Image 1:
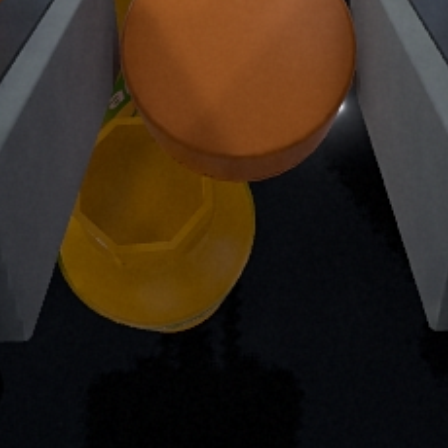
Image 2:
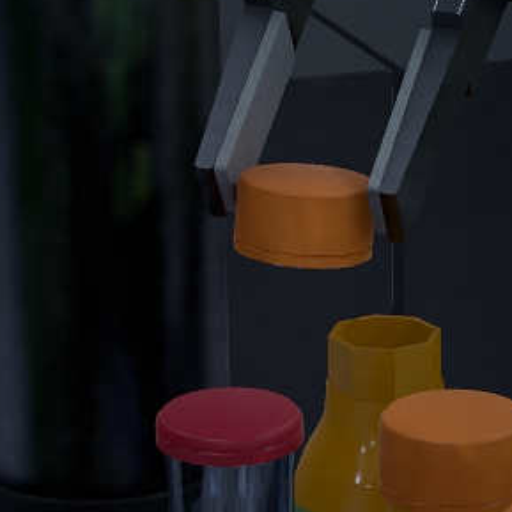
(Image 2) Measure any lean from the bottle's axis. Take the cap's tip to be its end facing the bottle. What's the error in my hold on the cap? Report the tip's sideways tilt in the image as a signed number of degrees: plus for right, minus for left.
-5°
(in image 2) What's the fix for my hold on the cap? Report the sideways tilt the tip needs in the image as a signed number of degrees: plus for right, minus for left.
5°
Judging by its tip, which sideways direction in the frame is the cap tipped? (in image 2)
Left
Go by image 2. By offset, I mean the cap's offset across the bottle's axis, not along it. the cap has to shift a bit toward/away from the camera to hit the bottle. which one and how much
away, 6 mm
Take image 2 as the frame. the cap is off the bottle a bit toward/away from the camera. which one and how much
toward, 6 mm
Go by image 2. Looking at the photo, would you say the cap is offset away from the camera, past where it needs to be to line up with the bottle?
No
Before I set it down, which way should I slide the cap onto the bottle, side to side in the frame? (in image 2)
Right
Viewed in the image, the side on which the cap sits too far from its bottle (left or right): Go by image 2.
Left
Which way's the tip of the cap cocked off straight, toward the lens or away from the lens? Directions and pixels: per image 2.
Toward
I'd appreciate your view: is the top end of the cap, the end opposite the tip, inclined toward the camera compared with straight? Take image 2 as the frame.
No
